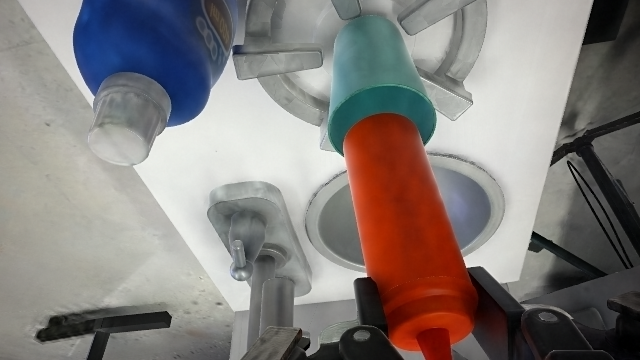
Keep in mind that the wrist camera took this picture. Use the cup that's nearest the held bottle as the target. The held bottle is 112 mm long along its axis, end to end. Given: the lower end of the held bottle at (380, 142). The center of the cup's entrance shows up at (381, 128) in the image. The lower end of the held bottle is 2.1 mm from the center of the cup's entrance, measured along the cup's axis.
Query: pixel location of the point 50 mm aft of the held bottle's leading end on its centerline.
(403, 228)
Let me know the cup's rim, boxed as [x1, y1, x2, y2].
[330, 86, 434, 163]
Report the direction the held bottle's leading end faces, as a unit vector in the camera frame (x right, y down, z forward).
[-0.09, -0.72, 0.69]
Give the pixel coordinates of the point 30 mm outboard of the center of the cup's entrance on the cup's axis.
(389, 177)
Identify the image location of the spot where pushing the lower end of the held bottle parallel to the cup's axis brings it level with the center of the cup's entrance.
(380, 138)
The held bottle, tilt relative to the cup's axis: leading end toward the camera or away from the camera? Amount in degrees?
away, 1°
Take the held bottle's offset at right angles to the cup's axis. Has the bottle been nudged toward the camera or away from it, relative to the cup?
Away from it
